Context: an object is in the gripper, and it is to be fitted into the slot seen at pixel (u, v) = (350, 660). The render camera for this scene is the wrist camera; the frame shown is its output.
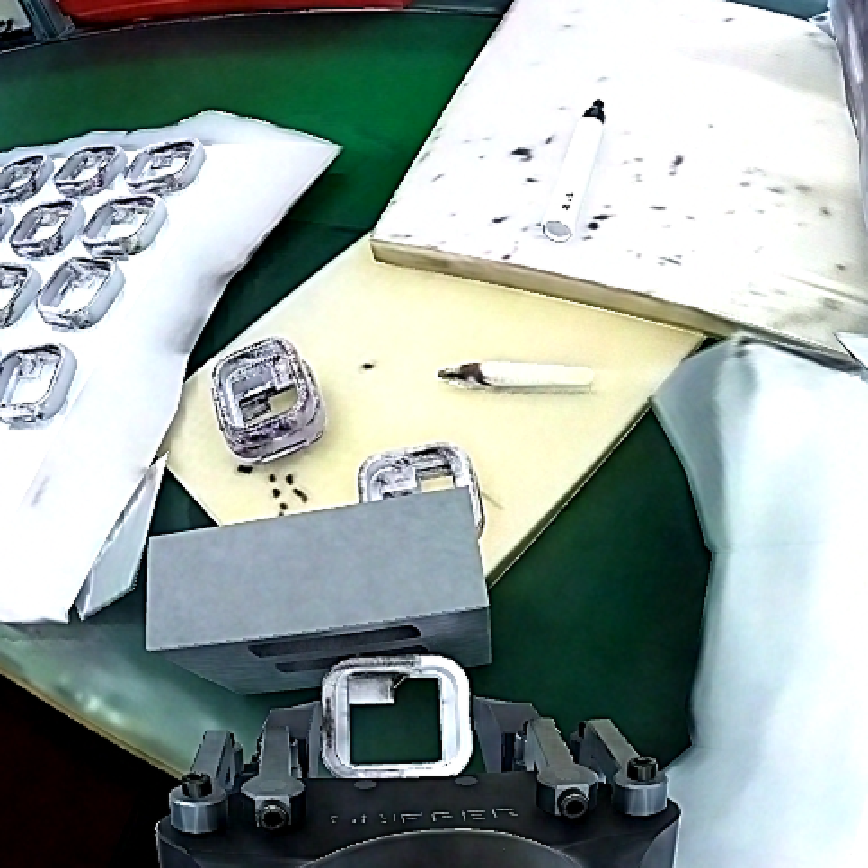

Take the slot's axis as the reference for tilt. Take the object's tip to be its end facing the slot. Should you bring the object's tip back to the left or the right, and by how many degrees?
The left, 4°

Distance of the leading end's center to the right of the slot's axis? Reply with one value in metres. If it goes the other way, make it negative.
0.0151

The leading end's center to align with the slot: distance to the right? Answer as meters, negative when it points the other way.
-0.0151

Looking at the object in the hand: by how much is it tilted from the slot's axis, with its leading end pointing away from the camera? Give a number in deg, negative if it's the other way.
-2

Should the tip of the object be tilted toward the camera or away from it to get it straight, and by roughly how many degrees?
Away from the camera, 2°

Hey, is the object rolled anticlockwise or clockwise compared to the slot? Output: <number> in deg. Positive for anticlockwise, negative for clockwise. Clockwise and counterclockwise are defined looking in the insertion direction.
-11

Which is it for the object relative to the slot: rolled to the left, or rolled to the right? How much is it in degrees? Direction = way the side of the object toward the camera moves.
Right, 11 degrees

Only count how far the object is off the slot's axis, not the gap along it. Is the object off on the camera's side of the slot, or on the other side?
the camera's side
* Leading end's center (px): (394, 655)
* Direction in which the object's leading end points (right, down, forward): [-0.02, -0.91, 0.41]
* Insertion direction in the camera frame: [-0.10, -0.89, 0.45]
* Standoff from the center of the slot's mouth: 0.0027 m
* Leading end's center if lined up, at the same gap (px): (351, 667)
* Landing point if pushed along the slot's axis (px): (393, 648)
